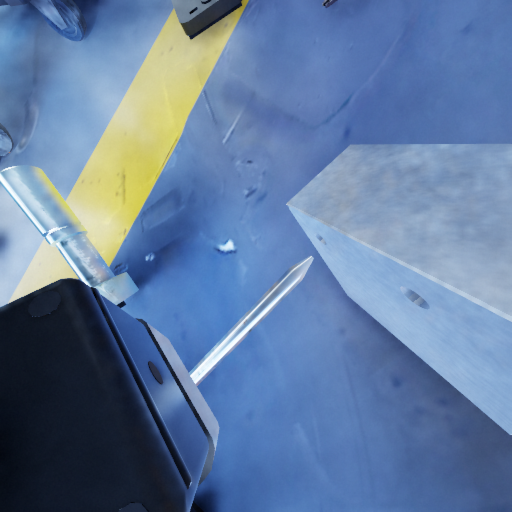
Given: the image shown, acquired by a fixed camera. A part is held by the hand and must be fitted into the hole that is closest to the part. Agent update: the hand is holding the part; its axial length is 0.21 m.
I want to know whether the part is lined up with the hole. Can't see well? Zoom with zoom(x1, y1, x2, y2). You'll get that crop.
zoom(260, 210, 380, 330)
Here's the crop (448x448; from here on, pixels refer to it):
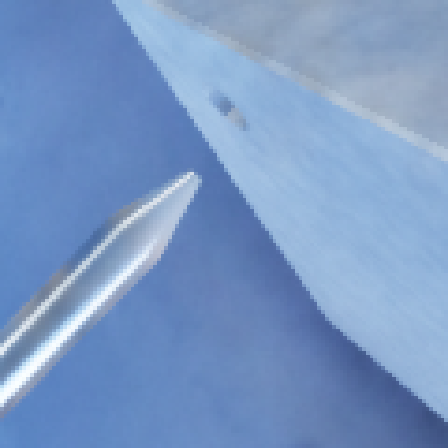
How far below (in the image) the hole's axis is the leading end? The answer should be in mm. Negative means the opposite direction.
3.1
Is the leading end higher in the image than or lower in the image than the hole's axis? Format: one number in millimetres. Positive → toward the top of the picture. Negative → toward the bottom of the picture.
-3.1
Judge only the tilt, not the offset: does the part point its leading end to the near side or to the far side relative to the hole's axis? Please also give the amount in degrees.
Near side, 6°
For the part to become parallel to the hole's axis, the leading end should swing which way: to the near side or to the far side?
Far side
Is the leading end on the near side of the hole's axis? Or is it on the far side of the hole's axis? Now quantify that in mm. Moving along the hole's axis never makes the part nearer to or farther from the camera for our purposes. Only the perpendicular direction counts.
Near side, 7.4 mm
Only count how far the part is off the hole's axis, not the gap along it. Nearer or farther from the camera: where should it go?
farther
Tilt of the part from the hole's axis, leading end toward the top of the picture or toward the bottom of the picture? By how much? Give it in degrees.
Up, 4°
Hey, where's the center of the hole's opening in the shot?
(223, 105)
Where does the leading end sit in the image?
(195, 174)
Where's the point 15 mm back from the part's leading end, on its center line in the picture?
(80, 290)
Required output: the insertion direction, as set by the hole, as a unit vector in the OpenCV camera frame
[0.74, -0.67, -0.06]
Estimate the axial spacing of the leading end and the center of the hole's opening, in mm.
7.7 mm
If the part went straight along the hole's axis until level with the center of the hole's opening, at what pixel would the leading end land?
(261, 116)
